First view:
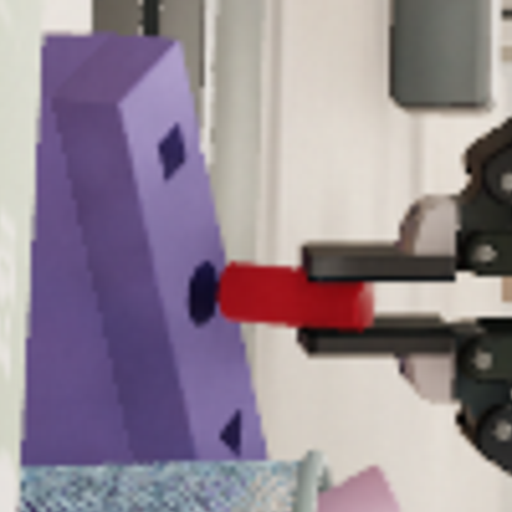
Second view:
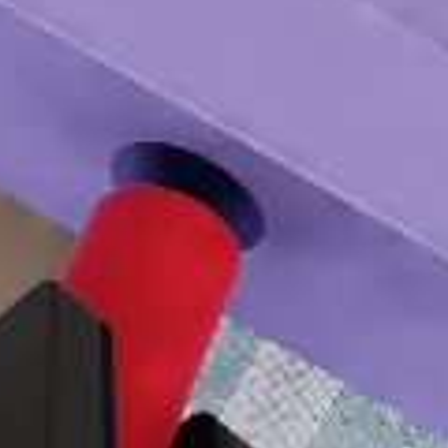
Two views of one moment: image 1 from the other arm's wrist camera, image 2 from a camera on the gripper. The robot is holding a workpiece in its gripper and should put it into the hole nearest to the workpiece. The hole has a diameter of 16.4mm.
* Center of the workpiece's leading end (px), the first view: [226, 290]
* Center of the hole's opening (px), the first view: [203, 293]
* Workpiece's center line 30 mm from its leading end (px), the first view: [333, 300]
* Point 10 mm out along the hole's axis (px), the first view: [236, 298]
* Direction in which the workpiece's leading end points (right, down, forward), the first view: [-0.95, 0.00, 0.32]
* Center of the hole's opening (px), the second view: [186, 199]
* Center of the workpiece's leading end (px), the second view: [169, 233]
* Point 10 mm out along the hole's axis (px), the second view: [143, 280]
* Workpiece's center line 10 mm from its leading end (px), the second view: [132, 315]
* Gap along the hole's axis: 6 mm
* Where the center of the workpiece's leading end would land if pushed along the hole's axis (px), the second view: [193, 188]
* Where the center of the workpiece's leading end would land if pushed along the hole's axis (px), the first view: [207, 288]
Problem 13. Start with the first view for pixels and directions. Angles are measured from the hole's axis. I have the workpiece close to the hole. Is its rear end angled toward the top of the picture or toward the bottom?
Top
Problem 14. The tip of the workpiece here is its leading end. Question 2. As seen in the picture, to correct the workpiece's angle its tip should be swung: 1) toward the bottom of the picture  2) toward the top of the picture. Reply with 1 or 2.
2
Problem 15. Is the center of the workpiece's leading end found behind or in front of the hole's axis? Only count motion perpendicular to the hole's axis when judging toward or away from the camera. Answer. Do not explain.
Behind
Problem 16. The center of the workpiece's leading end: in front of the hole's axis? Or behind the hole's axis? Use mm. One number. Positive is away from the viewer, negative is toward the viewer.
2
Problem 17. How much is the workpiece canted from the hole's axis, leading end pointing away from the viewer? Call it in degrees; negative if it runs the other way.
-7
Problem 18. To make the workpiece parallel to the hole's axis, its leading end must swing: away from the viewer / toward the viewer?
Away
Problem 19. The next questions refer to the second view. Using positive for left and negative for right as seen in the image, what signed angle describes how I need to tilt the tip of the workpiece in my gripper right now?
-3°
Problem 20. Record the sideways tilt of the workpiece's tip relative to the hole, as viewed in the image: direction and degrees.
Left, 3°
